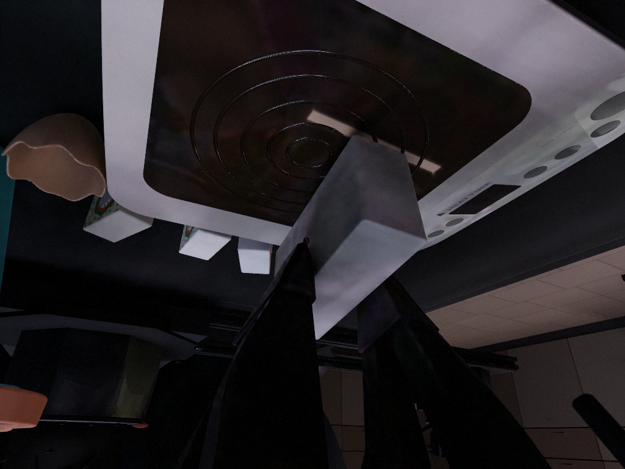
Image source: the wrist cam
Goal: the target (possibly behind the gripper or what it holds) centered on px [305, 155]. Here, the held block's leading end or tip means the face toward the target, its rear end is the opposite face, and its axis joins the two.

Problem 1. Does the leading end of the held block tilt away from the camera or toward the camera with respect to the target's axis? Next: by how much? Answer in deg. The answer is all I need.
Away, 12°
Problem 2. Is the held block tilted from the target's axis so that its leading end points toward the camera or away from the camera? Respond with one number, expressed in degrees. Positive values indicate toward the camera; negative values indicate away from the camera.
-12
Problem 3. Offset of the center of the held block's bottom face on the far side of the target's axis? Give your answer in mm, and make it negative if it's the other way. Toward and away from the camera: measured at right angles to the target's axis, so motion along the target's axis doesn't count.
11
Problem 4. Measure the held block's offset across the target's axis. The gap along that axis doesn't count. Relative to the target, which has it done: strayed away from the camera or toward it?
away
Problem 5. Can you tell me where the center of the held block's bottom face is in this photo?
(332,210)
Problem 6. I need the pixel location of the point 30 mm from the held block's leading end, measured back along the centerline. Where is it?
(335,276)
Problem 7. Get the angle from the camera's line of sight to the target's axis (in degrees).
50°
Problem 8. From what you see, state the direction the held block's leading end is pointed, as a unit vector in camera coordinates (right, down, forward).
[0.00, -0.77, 0.64]
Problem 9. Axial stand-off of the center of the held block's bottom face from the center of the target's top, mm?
18 mm
